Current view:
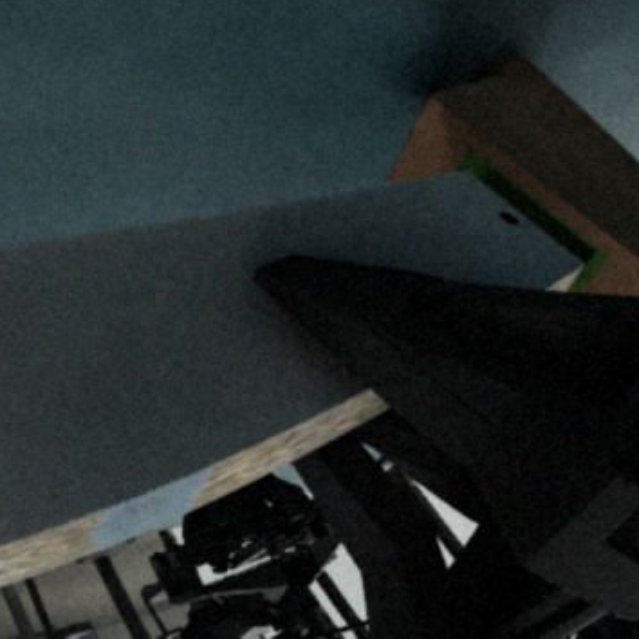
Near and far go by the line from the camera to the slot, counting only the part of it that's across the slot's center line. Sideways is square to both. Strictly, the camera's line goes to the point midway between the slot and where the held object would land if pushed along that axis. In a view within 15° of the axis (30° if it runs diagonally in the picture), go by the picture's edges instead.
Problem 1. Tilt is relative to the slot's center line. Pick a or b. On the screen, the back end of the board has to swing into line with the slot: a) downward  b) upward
a

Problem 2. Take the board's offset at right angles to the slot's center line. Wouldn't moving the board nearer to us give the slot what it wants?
No

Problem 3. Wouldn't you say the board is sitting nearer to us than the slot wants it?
Yes

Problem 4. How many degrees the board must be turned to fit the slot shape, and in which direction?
4° clockwise
